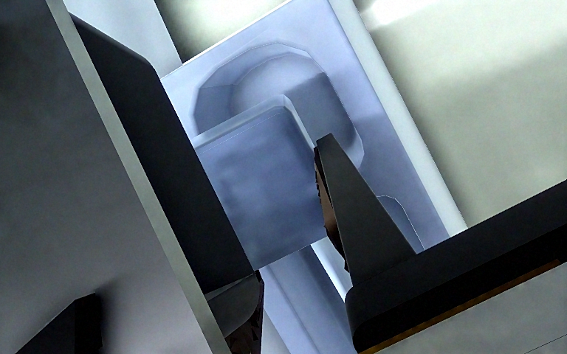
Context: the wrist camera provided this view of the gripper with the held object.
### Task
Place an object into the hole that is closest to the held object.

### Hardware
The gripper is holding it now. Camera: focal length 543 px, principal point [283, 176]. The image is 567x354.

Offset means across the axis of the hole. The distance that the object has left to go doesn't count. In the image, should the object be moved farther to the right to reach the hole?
Yes
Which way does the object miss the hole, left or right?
left
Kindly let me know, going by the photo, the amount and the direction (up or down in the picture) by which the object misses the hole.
Down, 7.8 mm
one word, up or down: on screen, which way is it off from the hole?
down
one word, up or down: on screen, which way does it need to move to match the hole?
up
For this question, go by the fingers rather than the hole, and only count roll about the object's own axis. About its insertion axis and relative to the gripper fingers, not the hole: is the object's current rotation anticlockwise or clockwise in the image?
clockwise
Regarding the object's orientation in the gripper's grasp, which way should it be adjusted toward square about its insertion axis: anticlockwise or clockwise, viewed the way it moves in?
Anticlockwise
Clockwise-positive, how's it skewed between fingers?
+2°
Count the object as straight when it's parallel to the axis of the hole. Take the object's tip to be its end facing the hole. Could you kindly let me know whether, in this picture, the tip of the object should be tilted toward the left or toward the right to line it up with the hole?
The tip should be tilted toward the right.
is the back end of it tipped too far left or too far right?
right
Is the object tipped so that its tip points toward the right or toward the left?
Its tip points toward the left.
